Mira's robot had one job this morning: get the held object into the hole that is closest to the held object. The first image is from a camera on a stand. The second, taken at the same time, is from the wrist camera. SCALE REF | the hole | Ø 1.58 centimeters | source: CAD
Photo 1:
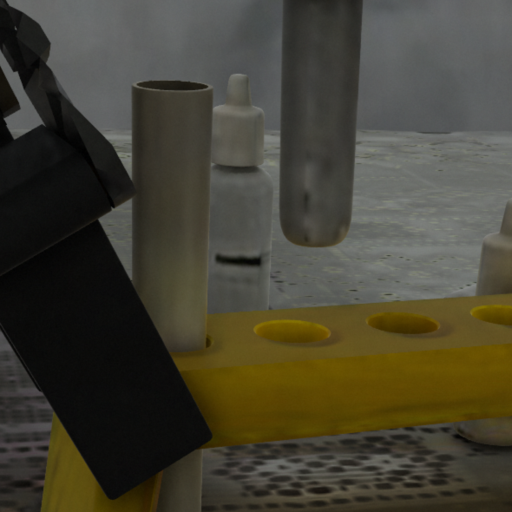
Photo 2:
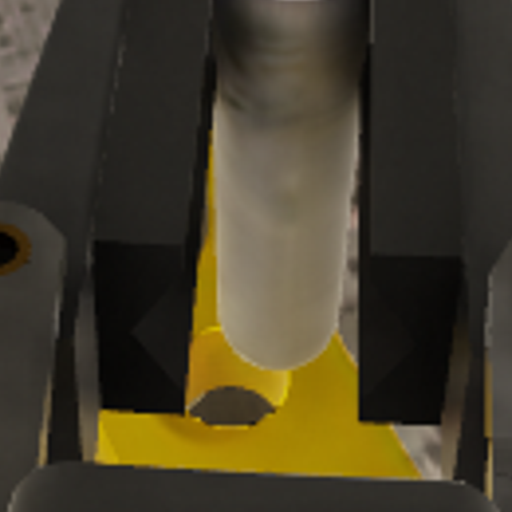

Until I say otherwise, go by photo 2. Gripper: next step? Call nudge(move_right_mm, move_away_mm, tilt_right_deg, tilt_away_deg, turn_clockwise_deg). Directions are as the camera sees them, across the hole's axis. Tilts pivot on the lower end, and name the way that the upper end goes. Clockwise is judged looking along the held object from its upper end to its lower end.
nudge(-6.4, 3.5, 0, -1, 0)
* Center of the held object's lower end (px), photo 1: [314, 242]
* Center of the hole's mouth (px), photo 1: [292, 331]
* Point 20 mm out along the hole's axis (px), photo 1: [297, 241]
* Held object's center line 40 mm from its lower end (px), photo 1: [320, 54]
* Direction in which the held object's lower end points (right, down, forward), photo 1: [-0.02, 0.94, 0.35]
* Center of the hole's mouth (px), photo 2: [229, 376]
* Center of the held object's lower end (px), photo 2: [277, 333]
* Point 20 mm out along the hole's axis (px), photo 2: [229, 303]
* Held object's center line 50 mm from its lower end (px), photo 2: [287, 98]
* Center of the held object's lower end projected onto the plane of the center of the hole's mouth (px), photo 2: [274, 399]
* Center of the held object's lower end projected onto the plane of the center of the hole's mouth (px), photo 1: [309, 323]

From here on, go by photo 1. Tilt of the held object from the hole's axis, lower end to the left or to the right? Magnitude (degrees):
Right, 1°
